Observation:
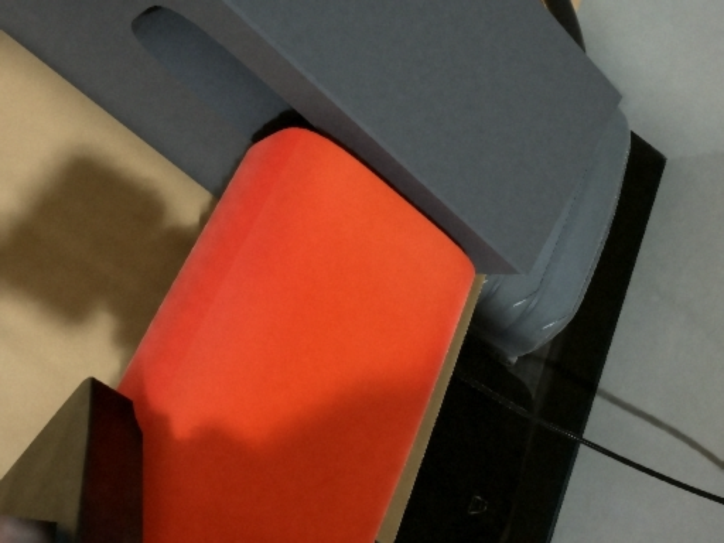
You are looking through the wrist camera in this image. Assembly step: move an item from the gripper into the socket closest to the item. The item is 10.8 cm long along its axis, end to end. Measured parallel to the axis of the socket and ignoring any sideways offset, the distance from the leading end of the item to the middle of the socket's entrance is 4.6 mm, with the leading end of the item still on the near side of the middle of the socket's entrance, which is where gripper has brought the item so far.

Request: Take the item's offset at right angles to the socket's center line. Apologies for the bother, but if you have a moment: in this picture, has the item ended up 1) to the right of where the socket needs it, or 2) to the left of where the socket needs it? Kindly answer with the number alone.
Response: 1
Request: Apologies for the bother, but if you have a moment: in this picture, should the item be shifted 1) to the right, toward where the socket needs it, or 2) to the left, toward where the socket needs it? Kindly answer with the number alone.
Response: 2
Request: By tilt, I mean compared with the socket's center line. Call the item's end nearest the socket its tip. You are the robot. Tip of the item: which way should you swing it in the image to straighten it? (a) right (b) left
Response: a
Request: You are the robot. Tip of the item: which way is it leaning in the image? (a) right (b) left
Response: b
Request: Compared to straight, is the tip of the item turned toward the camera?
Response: No
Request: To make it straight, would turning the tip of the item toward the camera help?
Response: Yes
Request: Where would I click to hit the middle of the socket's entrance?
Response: [249, 107]
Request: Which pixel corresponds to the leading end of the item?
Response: [365, 214]
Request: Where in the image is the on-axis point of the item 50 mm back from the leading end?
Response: [229, 512]
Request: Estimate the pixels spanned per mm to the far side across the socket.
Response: 2.4
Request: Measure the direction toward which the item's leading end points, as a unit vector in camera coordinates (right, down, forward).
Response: [0.36, -0.81, 0.46]
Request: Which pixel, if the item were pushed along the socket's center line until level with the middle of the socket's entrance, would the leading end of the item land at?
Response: [379, 190]
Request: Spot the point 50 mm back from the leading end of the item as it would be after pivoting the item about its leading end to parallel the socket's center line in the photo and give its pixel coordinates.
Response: [191, 498]
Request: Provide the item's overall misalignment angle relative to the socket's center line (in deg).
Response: 13 deg
